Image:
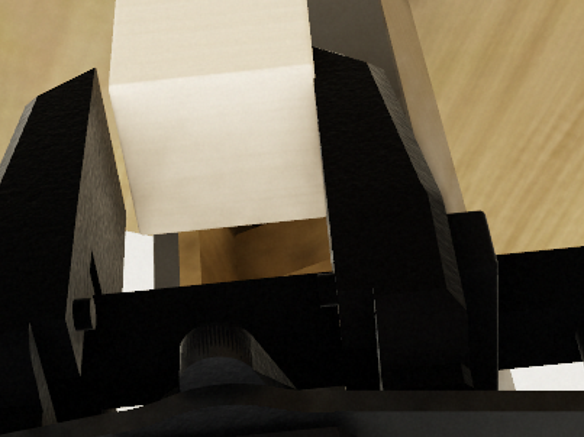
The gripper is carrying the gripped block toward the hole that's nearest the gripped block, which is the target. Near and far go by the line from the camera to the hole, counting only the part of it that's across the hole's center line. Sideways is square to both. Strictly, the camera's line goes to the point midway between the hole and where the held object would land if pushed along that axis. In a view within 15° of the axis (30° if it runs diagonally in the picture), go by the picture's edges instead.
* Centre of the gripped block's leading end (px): (232, 166)
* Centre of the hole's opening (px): (286, 203)
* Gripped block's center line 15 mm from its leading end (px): (220, 90)
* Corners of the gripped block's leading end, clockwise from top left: (145, 119), (316, 101), (329, 218), (139, 238)
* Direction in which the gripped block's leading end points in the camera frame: [0.09, 0.79, 0.61]
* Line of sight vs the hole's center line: 50.2 deg
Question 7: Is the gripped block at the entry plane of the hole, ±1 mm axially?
No
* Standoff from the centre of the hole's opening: 0.018 m
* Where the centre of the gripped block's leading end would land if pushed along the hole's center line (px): (278, 243)
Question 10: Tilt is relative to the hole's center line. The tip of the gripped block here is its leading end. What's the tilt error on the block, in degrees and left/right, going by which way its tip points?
16.9° left
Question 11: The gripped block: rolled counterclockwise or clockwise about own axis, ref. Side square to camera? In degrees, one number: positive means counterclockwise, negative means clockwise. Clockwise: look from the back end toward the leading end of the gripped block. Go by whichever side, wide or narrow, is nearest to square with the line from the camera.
-4.5
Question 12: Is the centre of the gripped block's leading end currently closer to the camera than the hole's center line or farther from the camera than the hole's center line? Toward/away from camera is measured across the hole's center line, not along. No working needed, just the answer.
Closer
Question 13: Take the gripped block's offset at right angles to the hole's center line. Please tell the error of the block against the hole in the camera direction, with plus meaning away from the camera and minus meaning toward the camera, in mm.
-8 mm
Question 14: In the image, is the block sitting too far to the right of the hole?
No
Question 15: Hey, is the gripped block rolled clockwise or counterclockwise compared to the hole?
Clockwise
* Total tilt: 17.6 deg
